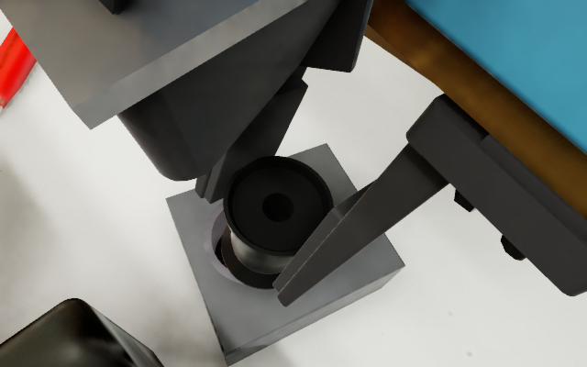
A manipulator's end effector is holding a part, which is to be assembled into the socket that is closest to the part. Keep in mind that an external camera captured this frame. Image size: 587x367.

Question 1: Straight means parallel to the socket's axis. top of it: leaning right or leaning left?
right

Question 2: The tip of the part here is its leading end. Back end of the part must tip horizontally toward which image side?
Left

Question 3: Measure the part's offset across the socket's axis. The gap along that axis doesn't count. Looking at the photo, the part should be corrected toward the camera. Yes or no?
No

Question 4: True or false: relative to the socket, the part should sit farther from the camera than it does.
True

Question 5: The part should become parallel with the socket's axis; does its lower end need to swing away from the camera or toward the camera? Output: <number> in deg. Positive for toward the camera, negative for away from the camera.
1
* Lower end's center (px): (265, 245)
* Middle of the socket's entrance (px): (254, 235)
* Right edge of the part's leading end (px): (308, 250)
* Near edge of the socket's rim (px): (249, 276)
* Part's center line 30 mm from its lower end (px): (277, 208)
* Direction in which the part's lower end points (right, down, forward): [-0.18, 0.49, 0.85]
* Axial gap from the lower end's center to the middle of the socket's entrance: 5 mm
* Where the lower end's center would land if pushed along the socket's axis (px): (265, 250)
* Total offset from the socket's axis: 7 mm
